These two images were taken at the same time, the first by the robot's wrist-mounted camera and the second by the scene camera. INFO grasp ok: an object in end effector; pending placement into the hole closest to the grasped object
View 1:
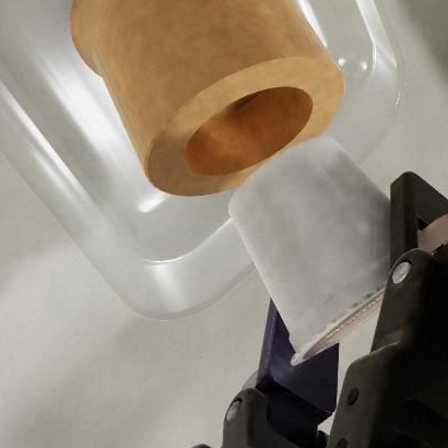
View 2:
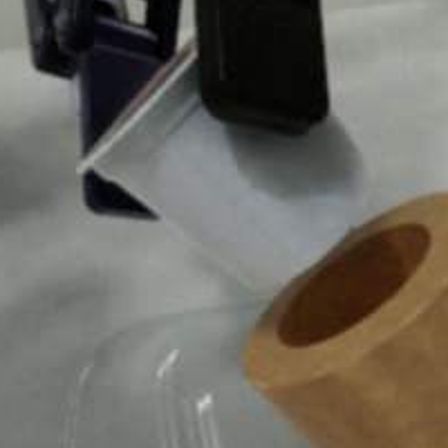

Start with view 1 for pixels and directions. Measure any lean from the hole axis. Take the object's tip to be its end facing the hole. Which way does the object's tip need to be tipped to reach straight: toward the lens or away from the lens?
Away from the lens, by 5°.

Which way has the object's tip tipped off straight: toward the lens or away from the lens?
Toward the lens, by 5°.

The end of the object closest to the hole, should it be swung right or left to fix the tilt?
It should be swung right.

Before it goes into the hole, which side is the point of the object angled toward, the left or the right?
It's angled toward the left.

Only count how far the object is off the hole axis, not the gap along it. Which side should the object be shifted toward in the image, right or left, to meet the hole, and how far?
Left, 2 mm
